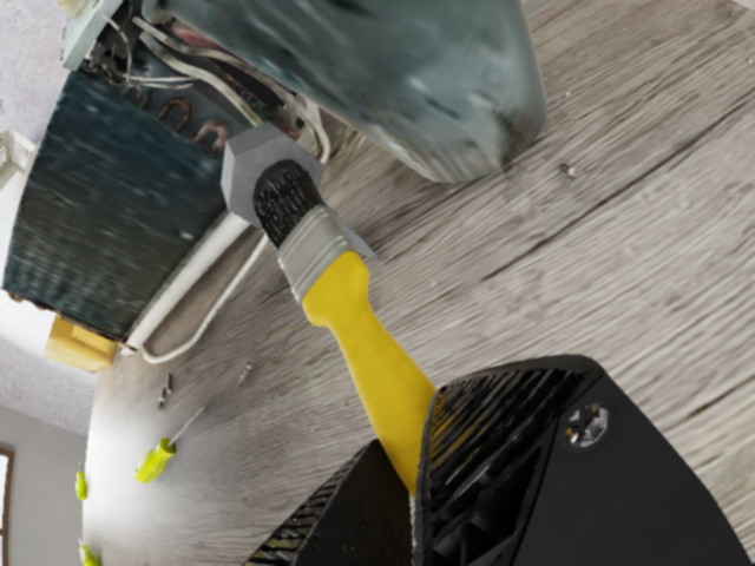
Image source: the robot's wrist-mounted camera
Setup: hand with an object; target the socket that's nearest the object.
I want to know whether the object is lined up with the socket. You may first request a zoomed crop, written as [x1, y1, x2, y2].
[90, 90, 410, 410]
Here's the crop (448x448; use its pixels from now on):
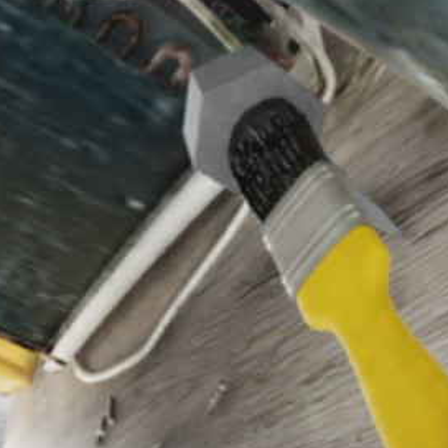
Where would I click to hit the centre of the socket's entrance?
(261, 135)
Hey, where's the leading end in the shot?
(266, 142)
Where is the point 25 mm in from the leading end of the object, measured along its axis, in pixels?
(290, 187)
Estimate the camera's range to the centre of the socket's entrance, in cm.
17.8 cm
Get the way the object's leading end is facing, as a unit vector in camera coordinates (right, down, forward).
[-0.46, -0.67, 0.59]
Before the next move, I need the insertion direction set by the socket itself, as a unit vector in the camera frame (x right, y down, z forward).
[-0.45, -0.53, 0.72]
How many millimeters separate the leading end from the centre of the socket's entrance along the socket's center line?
17.8 mm
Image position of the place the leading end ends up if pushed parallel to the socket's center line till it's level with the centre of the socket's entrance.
(254, 125)
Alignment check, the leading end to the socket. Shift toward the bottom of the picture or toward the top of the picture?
down
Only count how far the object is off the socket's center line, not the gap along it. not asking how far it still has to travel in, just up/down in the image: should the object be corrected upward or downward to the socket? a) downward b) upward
a
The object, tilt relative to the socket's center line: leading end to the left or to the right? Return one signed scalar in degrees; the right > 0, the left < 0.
-1
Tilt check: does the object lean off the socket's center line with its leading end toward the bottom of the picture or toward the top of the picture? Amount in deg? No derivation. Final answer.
up, 11°
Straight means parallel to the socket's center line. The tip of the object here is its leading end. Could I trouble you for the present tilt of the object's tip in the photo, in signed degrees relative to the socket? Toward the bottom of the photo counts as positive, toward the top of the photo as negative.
-11°
